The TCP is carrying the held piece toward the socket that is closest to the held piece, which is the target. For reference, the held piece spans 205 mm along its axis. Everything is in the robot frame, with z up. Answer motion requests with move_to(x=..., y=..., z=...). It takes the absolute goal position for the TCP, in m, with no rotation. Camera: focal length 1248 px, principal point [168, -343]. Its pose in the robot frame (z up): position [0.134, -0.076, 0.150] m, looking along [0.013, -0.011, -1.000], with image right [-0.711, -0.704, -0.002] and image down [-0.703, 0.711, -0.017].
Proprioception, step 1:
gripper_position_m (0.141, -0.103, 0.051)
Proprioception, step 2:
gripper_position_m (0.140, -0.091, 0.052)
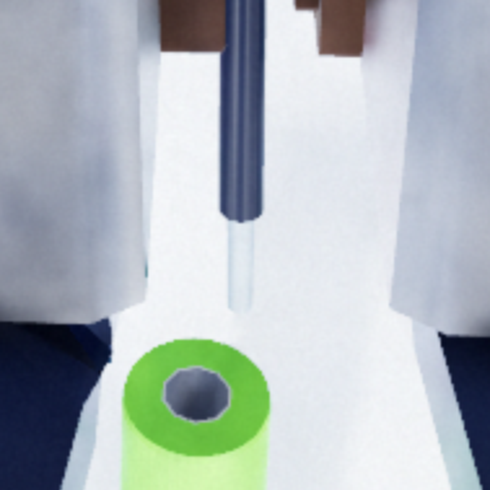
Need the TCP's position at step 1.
(0.141, -0.103, 0.051)
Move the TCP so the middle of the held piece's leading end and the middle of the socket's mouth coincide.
move_to(x=0.137, y=-0.082, z=0.052)
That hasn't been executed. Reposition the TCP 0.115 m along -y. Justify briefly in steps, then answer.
Now at (0.140, -0.091, 0.052)
Move by (0.000, -0.115, 0.000)
x: 0.140 + 0.000 = 0.140
y: -0.091 - 0.115 = -0.206
z: 0.052 + 0.000 = 0.052
Final answer: move_to(x=0.140, y=-0.206, z=0.052)
